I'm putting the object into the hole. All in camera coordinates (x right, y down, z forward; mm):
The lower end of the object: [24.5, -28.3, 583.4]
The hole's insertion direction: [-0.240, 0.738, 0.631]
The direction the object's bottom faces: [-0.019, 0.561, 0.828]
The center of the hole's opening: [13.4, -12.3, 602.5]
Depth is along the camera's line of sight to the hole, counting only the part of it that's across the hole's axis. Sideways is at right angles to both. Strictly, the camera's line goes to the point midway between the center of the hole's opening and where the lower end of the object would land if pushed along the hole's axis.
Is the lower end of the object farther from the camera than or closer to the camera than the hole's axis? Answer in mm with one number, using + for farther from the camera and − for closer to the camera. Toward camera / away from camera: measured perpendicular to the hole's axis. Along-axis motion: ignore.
-2.9
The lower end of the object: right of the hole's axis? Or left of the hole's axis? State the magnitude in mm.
Right, 5.7 mm
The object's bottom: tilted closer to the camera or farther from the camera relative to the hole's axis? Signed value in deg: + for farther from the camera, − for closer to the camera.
18.0
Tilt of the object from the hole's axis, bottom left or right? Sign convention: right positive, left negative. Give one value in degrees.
8.5
